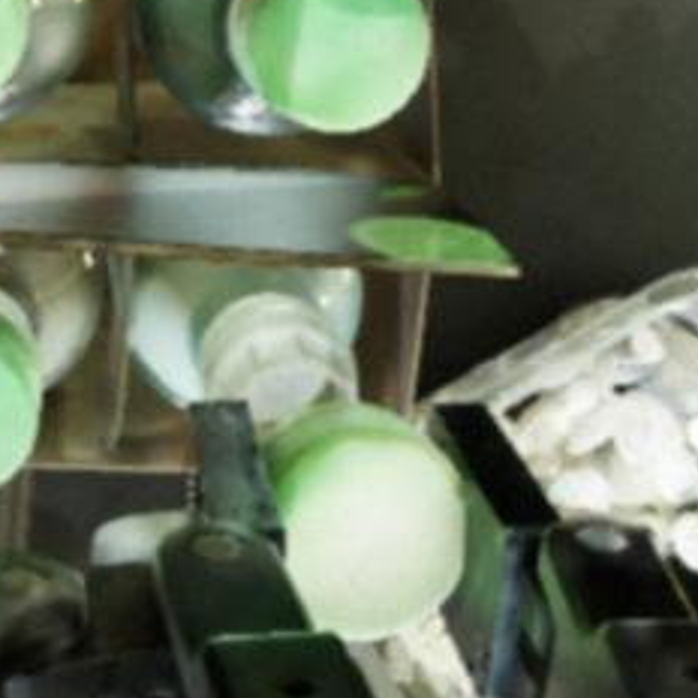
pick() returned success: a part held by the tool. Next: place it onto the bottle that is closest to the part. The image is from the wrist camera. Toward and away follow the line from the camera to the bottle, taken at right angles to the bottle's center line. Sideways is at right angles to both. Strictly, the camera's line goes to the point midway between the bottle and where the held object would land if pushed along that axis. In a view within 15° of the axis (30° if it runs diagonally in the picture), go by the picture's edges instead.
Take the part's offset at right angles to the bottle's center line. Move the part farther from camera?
Yes
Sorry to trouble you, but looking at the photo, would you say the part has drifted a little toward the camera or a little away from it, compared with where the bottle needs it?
toward
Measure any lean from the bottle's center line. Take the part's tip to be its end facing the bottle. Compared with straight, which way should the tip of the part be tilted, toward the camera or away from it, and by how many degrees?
Toward the camera, 9.9°
